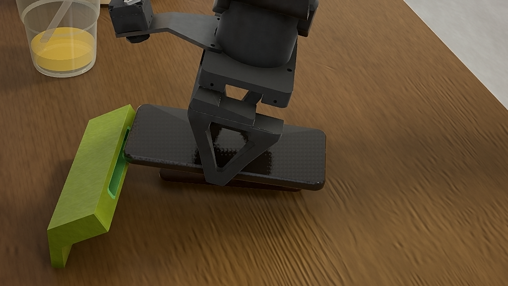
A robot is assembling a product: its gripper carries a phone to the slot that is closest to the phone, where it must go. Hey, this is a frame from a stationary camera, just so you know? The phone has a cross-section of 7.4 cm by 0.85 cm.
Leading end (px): (130, 131)
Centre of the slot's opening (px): (121, 161)
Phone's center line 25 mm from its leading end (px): (161, 135)
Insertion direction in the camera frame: [-0.89, 0.32, 0.32]
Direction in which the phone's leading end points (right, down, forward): [-0.99, -0.15, -0.01]
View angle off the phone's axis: 82 degrees
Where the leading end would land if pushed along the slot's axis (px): (128, 131)

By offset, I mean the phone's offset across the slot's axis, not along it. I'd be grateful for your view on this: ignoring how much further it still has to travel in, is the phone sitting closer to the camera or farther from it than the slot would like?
farther

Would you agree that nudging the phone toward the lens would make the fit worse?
No

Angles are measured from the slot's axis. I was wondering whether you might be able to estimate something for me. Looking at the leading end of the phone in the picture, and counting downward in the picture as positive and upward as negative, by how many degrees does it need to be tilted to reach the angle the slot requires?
+29°

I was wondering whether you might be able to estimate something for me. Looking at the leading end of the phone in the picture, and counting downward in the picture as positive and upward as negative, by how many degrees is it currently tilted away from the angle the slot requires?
-29°

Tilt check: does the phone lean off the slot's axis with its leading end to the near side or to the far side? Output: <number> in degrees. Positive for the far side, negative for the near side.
-18

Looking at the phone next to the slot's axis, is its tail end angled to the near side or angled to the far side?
Far side
